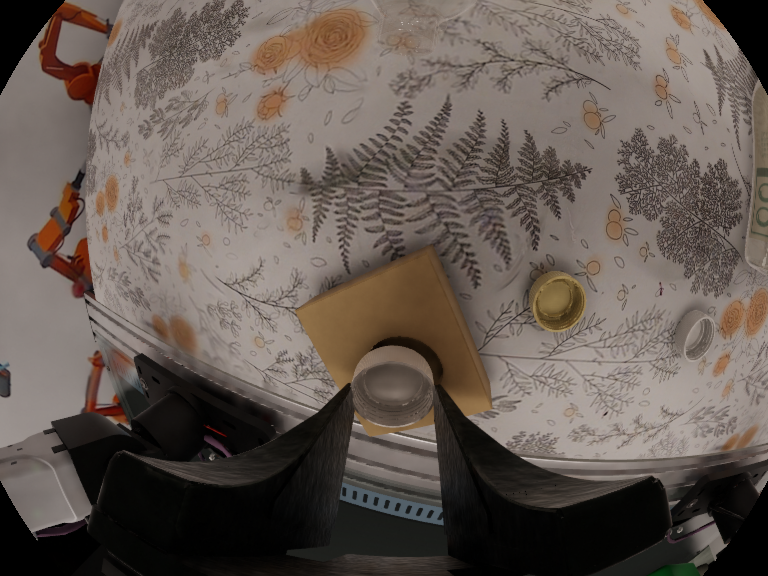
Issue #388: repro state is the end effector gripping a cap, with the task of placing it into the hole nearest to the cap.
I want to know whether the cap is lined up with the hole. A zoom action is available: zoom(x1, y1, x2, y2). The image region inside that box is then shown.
zoom(300, 290, 490, 480)
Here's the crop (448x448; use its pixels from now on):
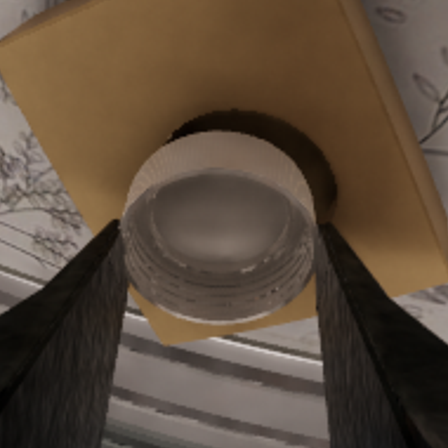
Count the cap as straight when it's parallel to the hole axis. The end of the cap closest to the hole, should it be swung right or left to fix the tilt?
It should be swung right.
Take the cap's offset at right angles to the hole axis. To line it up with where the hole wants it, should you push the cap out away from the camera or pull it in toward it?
Pull in
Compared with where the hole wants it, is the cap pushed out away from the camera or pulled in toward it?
Pushed out
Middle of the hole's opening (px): [243, 192]
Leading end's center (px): [220, 206]
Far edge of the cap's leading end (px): [195, 271]
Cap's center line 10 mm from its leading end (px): [218, 234]
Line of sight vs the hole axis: 35°
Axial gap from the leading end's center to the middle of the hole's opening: 4.4 mm
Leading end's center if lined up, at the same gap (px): [239, 203]
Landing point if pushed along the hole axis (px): [224, 196]
